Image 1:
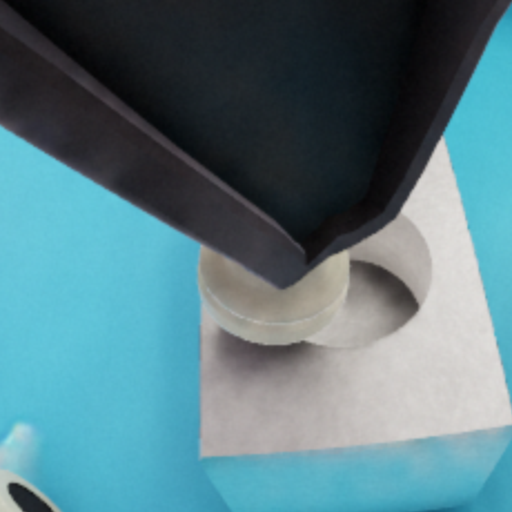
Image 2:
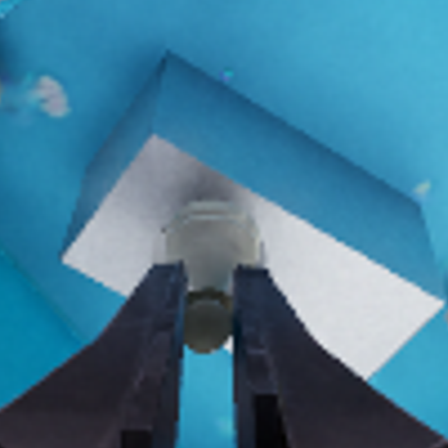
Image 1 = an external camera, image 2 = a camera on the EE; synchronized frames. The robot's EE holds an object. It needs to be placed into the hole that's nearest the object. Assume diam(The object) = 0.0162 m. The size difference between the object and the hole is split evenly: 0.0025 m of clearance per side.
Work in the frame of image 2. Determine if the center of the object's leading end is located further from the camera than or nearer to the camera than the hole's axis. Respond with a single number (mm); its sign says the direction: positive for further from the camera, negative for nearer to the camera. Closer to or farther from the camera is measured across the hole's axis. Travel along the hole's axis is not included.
-9
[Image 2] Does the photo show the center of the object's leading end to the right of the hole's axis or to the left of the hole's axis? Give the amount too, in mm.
0 mm
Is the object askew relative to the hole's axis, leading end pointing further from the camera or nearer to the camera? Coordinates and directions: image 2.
nearer
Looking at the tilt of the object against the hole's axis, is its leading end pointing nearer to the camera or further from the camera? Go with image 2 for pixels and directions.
nearer
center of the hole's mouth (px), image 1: [342, 265]
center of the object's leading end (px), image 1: [272, 283]
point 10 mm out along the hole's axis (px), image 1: [340, 215]
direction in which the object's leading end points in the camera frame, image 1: [-0.09, 0.73, 0.67]
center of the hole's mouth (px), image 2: [208, 259]
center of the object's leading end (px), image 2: [213, 232]
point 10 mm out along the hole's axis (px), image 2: [205, 295]
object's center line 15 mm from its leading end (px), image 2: [207, 300]
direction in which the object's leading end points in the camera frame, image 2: [0.05, -0.64, 0.77]
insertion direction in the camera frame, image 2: [0.03, -0.49, 0.87]
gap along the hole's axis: 4 mm
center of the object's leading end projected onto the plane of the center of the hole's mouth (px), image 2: [214, 219]
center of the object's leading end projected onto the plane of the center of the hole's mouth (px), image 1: [275, 302]
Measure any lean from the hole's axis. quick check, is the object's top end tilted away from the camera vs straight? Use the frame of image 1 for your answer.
yes
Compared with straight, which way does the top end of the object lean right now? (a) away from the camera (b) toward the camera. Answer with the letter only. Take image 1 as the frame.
a
